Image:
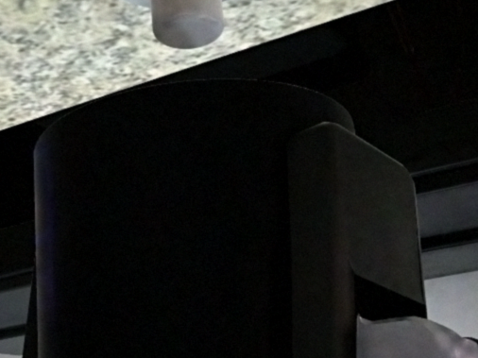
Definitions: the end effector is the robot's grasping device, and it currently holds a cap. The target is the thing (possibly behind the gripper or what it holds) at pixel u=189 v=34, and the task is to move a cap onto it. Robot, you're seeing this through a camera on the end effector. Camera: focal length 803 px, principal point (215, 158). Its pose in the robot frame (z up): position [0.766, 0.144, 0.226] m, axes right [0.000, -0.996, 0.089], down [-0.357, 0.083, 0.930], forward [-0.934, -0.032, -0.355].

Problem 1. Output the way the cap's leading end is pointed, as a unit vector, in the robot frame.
[0.00, 0.01, -1.00]

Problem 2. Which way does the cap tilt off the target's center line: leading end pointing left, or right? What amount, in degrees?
0°

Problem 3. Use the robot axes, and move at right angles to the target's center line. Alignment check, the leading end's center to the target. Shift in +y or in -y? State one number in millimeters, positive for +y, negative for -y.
-1

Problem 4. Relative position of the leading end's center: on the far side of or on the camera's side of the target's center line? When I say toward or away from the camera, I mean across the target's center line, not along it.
Far side

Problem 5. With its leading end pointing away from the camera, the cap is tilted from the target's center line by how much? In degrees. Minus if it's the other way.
0

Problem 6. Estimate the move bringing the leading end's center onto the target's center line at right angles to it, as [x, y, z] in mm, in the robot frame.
[4.7, -0.6, 0.0]

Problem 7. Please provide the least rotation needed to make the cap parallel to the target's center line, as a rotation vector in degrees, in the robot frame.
[0, 0, 0]
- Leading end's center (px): (195, 149)
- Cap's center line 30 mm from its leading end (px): (213, 335)
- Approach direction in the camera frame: [-0.09, -0.93, 0.36]
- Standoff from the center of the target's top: 19 mm
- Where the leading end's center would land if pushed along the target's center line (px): (186, 48)
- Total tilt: 1°
